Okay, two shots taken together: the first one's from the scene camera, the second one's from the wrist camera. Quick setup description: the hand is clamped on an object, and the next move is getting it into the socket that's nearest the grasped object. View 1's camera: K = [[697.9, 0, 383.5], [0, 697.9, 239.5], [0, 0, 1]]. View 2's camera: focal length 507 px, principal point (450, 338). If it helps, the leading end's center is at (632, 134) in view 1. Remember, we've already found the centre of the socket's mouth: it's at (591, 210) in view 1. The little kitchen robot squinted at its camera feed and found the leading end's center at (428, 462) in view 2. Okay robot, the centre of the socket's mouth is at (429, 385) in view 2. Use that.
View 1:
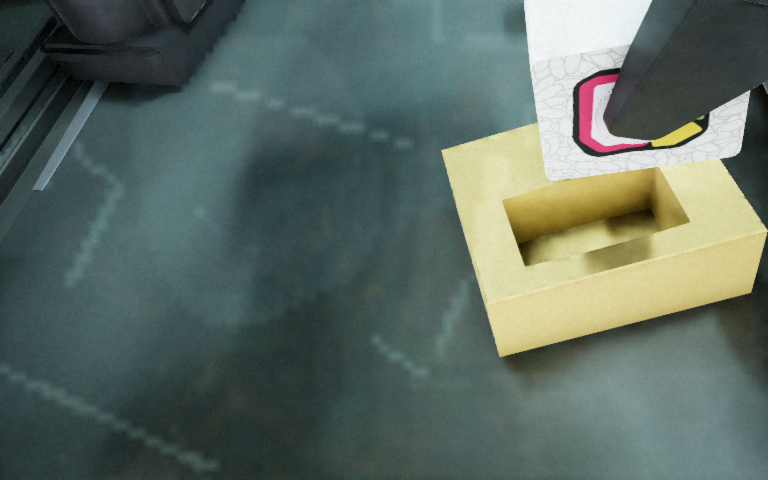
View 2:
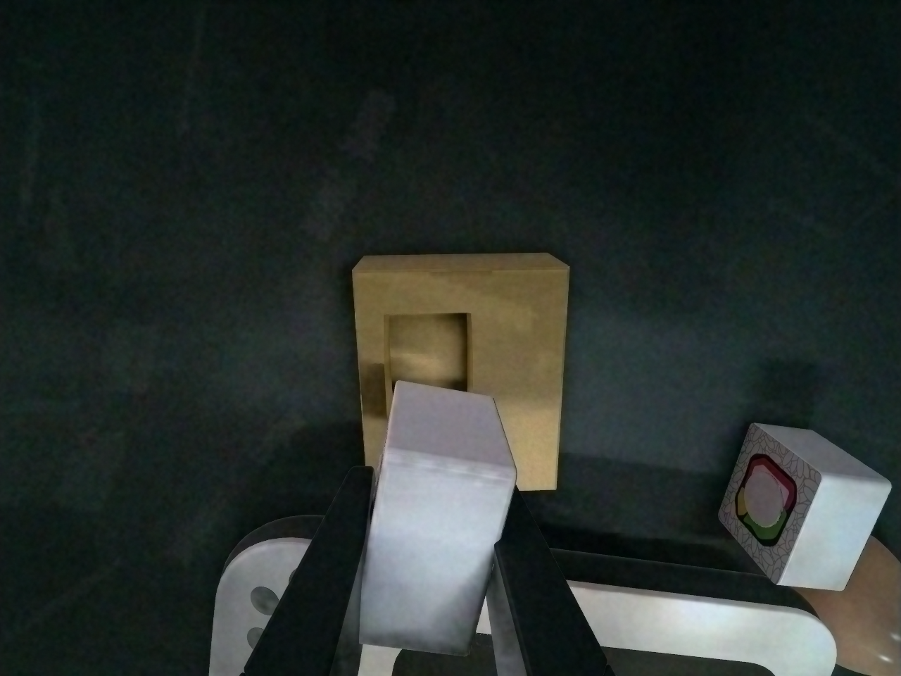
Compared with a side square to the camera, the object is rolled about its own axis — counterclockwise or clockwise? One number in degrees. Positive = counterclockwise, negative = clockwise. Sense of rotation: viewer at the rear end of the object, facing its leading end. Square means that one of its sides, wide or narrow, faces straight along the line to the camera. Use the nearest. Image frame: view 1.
+8
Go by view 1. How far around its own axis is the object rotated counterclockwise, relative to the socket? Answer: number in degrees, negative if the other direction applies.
-12
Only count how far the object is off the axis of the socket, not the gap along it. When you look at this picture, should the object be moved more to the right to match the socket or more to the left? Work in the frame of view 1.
left
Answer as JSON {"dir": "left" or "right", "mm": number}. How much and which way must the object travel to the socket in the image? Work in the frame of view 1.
{"dir": "left", "mm": 9}
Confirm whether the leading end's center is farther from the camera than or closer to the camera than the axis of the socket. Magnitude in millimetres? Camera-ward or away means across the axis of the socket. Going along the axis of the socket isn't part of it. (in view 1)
farther, 3 mm
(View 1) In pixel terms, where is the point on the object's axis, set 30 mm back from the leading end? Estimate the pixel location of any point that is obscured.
(632, 9)
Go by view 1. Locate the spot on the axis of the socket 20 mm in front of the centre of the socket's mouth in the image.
(588, 149)
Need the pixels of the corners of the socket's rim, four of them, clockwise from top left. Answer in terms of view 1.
(501, 198), (652, 156), (691, 223), (525, 268)
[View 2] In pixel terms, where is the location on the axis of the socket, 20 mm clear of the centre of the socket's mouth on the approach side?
(429, 422)
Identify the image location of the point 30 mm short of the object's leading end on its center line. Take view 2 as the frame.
(429, 561)
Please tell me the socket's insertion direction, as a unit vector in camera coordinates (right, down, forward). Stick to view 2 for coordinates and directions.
[-0.04, -0.30, 0.95]
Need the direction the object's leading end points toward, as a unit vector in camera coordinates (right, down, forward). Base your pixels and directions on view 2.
[-0.05, -0.28, 0.96]
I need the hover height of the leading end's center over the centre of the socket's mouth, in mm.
21 mm
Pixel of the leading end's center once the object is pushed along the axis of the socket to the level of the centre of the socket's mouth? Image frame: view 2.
(428, 418)
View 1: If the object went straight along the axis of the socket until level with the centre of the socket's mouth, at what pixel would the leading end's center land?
(630, 201)
